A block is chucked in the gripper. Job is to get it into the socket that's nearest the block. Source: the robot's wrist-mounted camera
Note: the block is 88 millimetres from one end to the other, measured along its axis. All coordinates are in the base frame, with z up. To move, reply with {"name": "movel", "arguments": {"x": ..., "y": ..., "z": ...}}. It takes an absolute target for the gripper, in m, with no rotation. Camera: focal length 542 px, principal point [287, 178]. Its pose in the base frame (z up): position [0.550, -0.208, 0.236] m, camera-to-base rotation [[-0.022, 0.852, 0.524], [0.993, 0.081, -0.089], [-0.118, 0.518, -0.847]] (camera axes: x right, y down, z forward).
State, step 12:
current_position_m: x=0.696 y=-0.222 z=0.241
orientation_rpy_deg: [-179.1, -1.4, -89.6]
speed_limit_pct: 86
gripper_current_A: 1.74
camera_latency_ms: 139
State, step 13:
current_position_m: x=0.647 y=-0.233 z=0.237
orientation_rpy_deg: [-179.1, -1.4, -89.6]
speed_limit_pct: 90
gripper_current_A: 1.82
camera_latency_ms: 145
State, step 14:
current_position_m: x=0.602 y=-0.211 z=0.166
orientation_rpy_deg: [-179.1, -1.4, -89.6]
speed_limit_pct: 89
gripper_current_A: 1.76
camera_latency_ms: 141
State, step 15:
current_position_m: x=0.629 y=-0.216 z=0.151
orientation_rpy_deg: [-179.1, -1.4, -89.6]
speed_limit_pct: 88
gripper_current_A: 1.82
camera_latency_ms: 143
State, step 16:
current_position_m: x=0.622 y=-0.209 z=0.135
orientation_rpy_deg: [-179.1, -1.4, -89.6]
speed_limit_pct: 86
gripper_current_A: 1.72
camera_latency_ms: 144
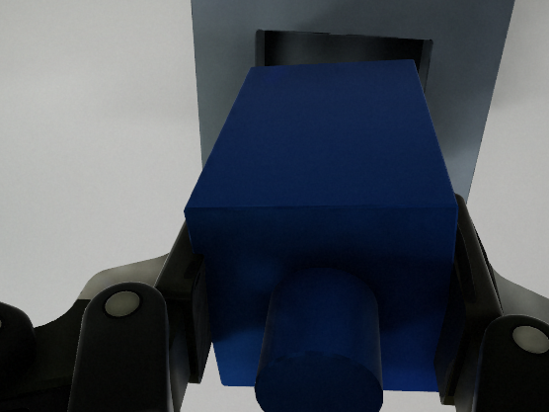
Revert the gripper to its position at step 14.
{"name": "movel", "arguments": {"x": 0.602, "y": -0.211, "z": 0.166}}
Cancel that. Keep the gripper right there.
{"name": "movel", "arguments": {"x": 0.622, "y": -0.209, "z": 0.135}}
